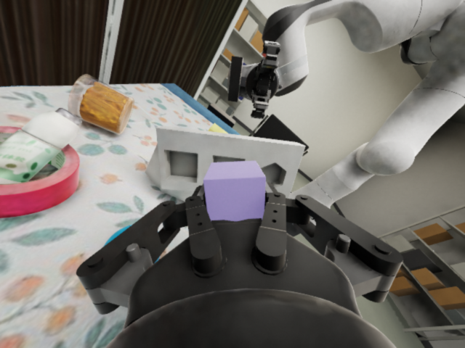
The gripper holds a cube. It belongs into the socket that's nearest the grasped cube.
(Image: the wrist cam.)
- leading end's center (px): [234, 181]
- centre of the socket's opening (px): [227, 172]
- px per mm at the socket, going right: 0.6
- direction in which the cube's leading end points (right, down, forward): [-0.01, -0.35, 0.94]
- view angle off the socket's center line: 22°
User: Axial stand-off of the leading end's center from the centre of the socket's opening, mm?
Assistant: Unclear from this far: roughly 45 to 69 mm. A closer look would help.
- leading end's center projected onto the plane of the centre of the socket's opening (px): [233, 164]
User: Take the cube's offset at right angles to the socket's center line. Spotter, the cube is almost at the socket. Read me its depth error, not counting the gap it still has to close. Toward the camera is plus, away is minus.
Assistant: +13 mm
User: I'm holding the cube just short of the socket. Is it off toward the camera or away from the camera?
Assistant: It's off toward the camera.
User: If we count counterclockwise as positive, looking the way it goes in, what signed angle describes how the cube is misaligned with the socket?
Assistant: 9°
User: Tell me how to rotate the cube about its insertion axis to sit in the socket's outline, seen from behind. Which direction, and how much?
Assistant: Clockwise, 9 degrees
